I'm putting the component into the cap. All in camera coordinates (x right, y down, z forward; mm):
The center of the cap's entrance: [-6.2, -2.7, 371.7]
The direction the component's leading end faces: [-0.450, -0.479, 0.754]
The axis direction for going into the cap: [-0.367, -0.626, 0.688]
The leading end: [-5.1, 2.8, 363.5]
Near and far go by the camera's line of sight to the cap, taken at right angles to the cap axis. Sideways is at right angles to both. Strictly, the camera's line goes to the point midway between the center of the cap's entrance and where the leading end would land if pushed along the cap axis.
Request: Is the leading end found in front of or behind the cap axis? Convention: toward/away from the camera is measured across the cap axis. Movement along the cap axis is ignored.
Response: In front
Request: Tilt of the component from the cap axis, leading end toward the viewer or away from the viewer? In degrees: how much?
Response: 6° away
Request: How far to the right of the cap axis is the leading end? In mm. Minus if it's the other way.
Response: -1.8
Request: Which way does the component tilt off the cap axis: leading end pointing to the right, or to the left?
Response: Left
